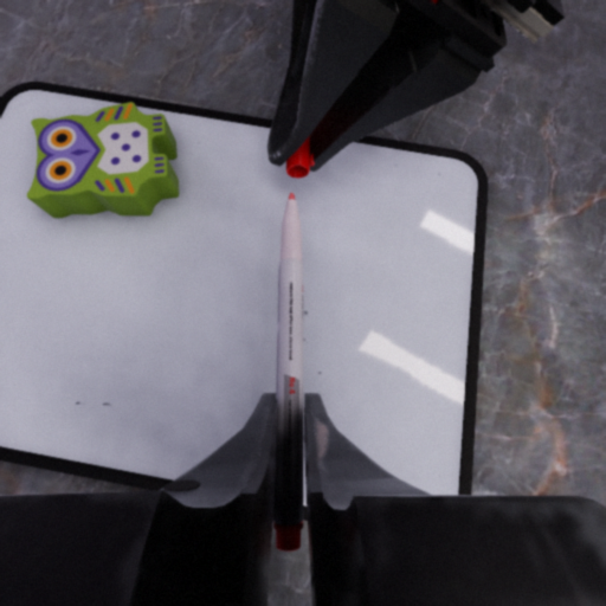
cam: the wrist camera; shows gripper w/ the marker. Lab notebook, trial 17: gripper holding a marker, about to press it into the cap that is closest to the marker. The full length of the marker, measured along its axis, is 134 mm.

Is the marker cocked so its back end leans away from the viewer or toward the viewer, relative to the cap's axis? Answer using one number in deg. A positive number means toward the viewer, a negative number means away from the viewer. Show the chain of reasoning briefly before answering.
Leading end at (291, 193)
50 mm back along its center line: (290, 304)
If it were straight, that would be at (291, 305)
The difference has a component of 1.3 px toward the viewer
At about 0.61 px/mm, that's 1.3 / 0.61 = 2.1 mm
Its back end leans asin(2.1 / 50) = 2° that way, so its leading end points away from the viewer
Answer: +2

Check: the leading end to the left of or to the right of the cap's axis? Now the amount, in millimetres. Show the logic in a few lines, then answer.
Leading end at (291, 193), cap at (297, 171)
Gap along the axis ≈ 13.0 mm
Pushed straight in, it lands at (291, 166)
Its miss has a component of 6.1 px to the left
Scale that way ≈ 2.24 px/mm
Offset = 6.1 / 2.24 = 2.7 mm
Answer: 2.7 mm left

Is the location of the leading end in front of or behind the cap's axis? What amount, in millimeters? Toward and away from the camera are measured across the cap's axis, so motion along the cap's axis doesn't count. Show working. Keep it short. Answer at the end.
Leading end at (291, 193), cap at (297, 171)
Gap along the axis ≈ 13.0 mm
Pushed straight in, it lands at (291, 166)
Its miss has a component of 4.9 px toward the viewer
Scale that way ≈ 1.33 px/mm
Offset = 4.9 / 1.33 = 3.7 mm
Answer: 3.7 mm in front

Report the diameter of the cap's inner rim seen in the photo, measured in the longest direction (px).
20

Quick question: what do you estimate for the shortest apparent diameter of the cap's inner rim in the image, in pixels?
12

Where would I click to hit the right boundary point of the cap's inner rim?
(307, 171)

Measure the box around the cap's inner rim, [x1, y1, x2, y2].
[288, 165, 307, 177]

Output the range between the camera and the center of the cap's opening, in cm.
17.8 cm

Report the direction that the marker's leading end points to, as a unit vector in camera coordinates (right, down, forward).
[0.00, -0.96, 0.29]

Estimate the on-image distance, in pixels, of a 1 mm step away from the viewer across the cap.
1.3

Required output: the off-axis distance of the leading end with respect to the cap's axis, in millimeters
4.5

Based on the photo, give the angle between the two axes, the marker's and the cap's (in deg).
3
